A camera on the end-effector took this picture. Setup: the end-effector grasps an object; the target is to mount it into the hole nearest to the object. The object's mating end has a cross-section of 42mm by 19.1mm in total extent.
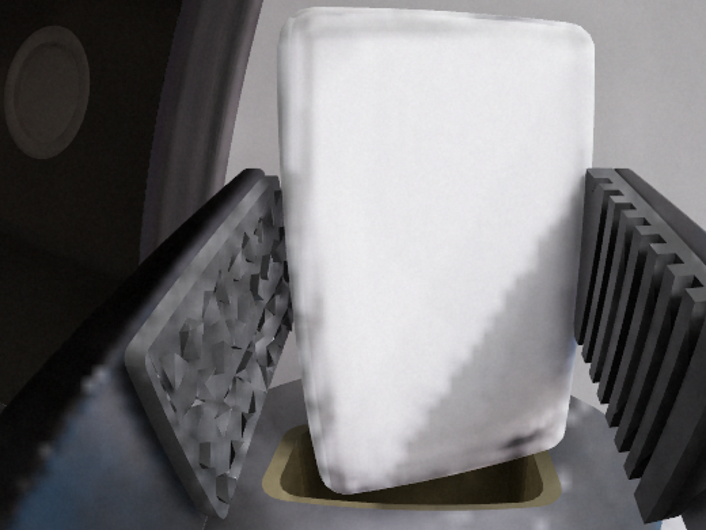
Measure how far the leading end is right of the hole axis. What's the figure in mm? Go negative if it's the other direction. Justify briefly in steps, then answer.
Leading end at (439, 450), hole at (411, 465)
Gap along the axis ≈ 3.5 mm
Pushed straight in, it lands at (439, 465)
Its miss has a component of 27.9 px right
Scale that way ≈ 5.69 px/mm
Offset = 27.9 / 5.69 = 4.9 mm
Final answer: +4.9
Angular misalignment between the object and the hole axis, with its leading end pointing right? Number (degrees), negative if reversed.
+1
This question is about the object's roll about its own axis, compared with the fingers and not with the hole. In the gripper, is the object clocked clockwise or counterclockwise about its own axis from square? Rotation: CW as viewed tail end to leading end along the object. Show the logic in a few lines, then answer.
Across its leading end, its midline runs from (325, 470) to (539, 424)
Square in the fingers, that would run from (325, 447) to (551, 444)
So it's rolled about 18° counterclockwise
Final answer: counterclockwise
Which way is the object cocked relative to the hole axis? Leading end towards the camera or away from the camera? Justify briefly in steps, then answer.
If it were straight, the object would be seen about 54° from end-on
It's seen about 48° from end-on
Its tail end leans 54 - 48 = 6° towards the camera, so its leading end points away from the camera
Final answer: away
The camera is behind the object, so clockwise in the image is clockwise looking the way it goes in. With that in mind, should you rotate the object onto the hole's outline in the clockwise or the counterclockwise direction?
Rotate it in the clockwise direction.
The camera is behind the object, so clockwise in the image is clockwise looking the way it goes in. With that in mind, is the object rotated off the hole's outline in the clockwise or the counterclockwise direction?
It's rotated off in the counterclockwise direction.
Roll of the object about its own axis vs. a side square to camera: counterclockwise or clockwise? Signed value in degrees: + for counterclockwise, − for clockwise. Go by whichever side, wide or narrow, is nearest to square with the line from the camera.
+19
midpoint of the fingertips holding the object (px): (437, 247)
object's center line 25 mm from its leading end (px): (438, 326)
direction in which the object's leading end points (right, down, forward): [0.00, 0.98, 0.20]
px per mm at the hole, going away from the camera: 3.3
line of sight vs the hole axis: 53°
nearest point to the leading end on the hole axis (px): (410, 450)
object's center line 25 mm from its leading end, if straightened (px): (440, 318)
